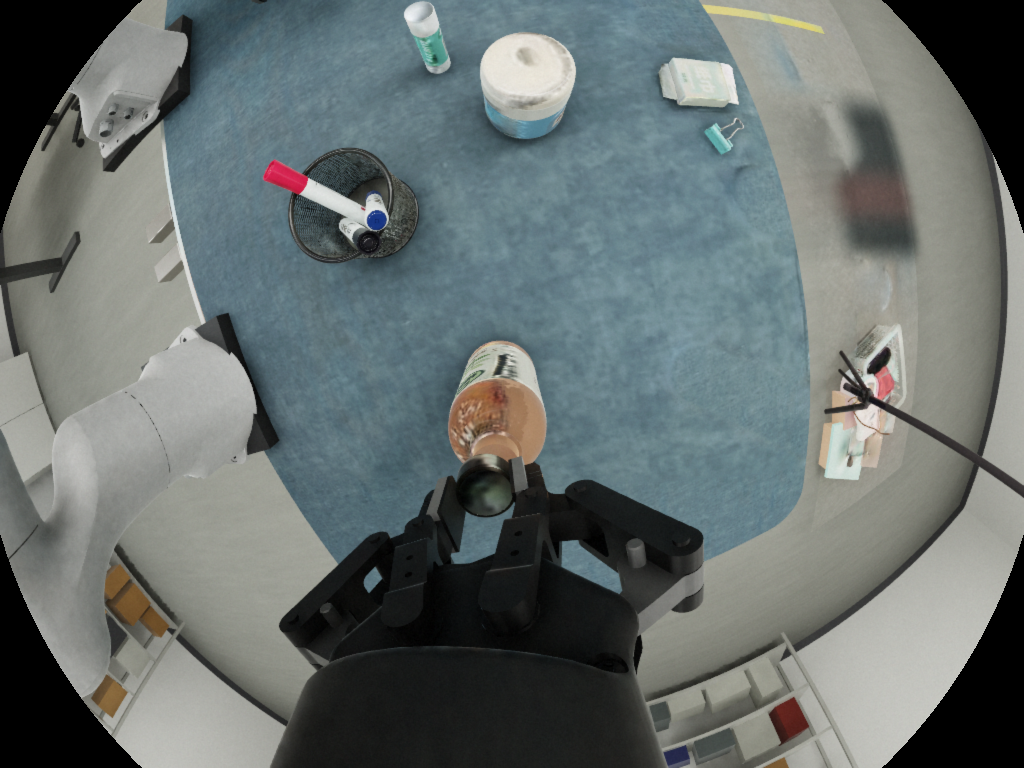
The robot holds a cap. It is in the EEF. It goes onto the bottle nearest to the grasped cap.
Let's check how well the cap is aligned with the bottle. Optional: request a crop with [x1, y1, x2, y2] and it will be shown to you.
[430, 400, 550, 520]
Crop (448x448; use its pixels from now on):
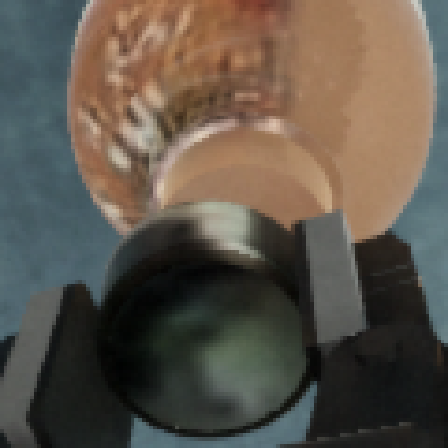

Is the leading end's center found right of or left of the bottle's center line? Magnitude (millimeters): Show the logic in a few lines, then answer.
Leading end at (210, 296), bottle at (242, 245)
Gap along the axis ≈ 11.5 mm
Pushed straight on, it lands at (214, 252)
Its miss has a component of 28.1 px left
Scale that way ≈ 6.94 px/mm
Offset = 28.1 / 6.94 = 4.0 mm
=> 4.0 mm left

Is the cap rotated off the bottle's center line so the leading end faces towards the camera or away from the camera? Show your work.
If it were straight, the cap would be seen about 33° from end-on
It's seen about 30° from end-on
Its back end leans 33 - 30 = 3° towards the camera, so its leading end points away from the camera
=> away

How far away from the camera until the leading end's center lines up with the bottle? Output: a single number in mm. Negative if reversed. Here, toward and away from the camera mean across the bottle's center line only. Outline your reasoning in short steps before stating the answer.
Leading end at (210, 296), bottle at (242, 245)
Gap along the axis ≈ 11.5 mm
Pushed straight on, it lands at (214, 252)
Its miss has a component of 9.2 px away from the camera
Scale that way ≈ 5.88 px/mm
Offset = 9.2 / 5.88 = 1.6 mm
=> -1.6
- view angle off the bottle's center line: 31 degrees
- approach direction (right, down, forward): [-0.01, -0.31, 0.95]
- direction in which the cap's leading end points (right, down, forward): [-0.07, -0.26, 0.96]
